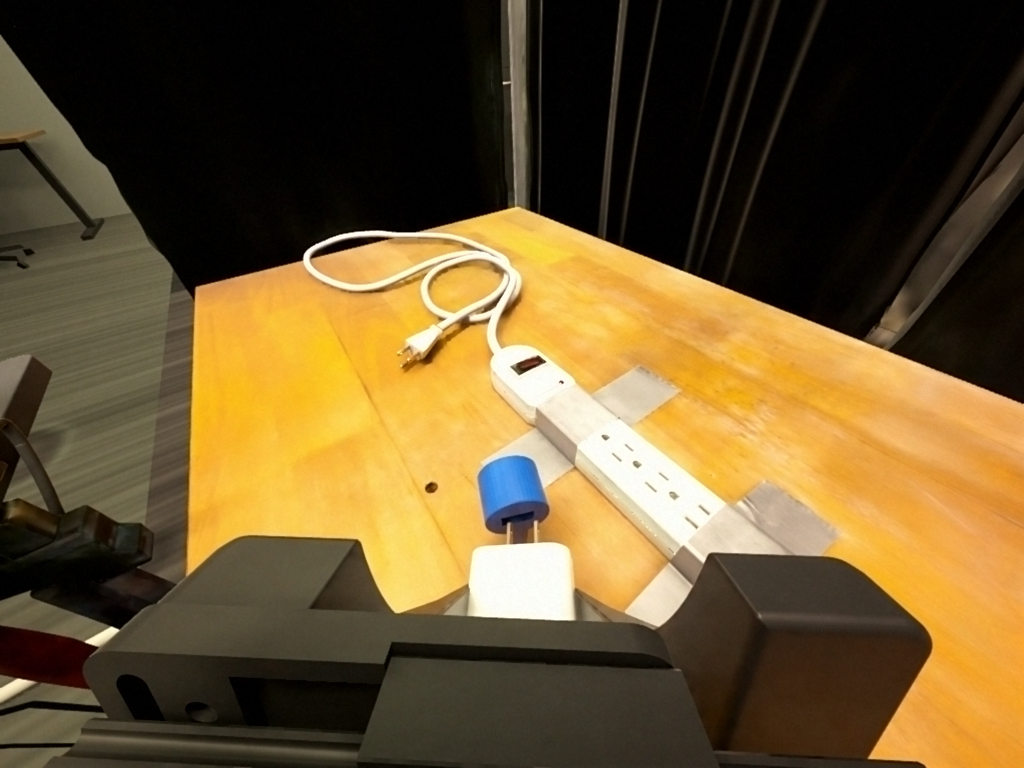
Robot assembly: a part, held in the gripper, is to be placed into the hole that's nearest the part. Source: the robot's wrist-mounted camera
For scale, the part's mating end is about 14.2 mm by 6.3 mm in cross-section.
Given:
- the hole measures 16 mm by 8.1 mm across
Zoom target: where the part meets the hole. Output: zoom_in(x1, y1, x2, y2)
zoom_in(460, 490, 610, 640)
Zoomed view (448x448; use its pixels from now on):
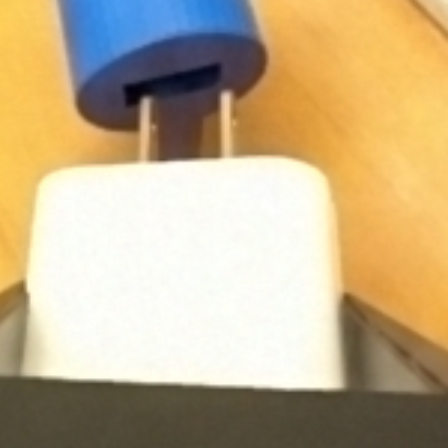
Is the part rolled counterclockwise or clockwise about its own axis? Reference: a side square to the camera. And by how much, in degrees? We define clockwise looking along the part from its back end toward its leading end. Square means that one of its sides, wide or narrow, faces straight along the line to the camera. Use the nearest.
Counterclockwise, 11.9°
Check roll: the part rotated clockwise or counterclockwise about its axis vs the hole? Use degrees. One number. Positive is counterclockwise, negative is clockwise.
10.7
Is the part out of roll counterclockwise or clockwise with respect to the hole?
Counterclockwise
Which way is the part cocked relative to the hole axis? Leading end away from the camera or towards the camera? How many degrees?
Away, 3.6°
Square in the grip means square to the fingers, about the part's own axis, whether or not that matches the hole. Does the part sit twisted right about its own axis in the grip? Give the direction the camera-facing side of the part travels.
No
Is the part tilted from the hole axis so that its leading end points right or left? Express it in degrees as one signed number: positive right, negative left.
14.7
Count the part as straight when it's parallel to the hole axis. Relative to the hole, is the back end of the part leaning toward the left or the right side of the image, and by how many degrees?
Toward the left side, 14.7 degrees
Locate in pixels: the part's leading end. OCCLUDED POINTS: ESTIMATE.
(189, 97)
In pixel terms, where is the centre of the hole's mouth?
(173, 85)
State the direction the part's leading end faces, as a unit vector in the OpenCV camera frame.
[0.04, -0.66, 0.75]
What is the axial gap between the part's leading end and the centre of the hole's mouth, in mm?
2 mm
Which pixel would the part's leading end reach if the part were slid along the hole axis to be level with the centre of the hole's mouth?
(186, 83)
